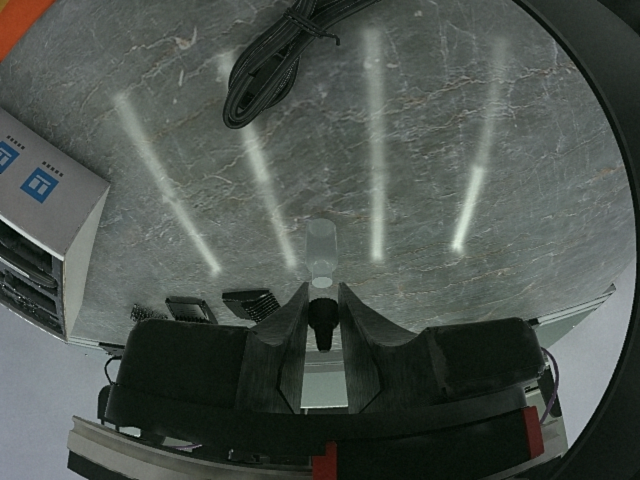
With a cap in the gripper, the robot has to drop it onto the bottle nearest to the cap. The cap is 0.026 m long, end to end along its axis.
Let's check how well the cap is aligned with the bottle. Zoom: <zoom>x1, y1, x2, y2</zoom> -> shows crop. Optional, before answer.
<zoom>270, 230, 430, 390</zoom>
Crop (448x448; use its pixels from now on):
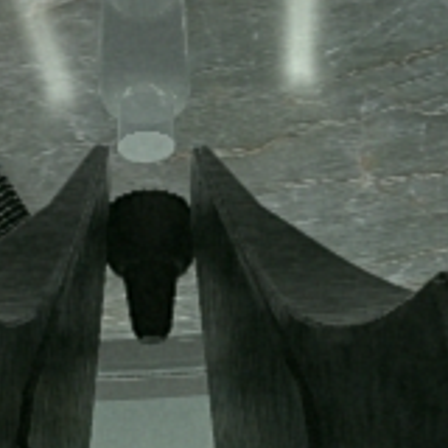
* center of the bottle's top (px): [146, 147]
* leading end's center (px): [148, 209]
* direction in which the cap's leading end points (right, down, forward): [-0.02, -0.75, 0.66]
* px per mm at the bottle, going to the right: 4.9
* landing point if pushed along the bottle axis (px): [146, 126]
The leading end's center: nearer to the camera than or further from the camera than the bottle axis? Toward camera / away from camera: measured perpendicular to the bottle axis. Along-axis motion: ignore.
nearer
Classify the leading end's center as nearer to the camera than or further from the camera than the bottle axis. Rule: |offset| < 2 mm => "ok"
nearer
